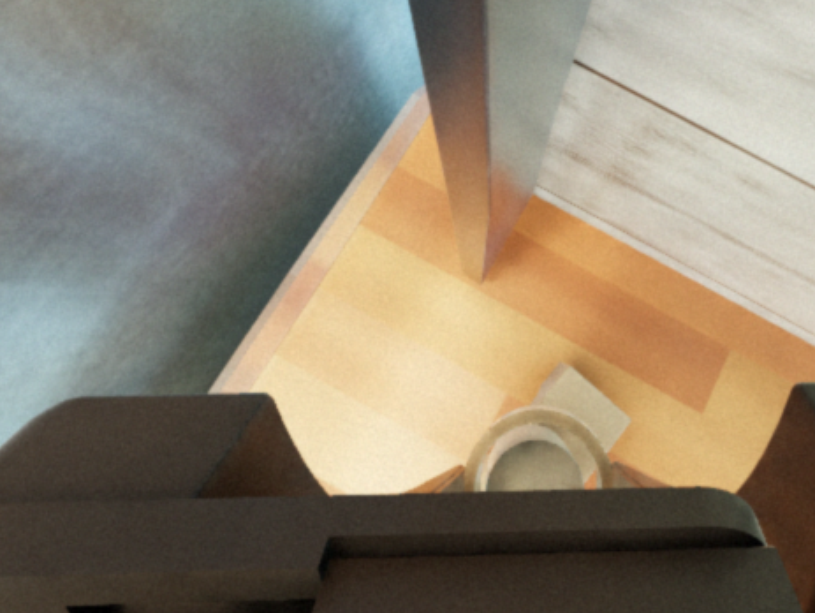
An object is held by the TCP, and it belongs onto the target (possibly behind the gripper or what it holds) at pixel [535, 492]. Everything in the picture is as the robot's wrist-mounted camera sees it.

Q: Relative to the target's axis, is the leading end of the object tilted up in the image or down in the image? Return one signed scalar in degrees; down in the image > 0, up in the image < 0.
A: 2.8

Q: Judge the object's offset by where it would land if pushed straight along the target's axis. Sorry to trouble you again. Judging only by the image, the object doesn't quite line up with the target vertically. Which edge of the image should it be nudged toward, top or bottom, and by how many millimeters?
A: Bottom, 4 mm

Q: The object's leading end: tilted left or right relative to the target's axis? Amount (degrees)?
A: Right, 4.2°

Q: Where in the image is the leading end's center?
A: [538, 479]

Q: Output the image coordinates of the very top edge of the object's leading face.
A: [538, 404]

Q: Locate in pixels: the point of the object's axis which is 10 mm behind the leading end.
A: [538, 487]

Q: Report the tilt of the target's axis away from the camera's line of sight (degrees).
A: 15.4°

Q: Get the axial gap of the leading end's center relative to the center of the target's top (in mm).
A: 3 mm

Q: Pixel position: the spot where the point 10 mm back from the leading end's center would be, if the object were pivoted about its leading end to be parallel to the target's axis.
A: [541, 489]

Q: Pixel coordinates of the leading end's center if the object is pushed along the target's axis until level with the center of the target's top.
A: [537, 476]
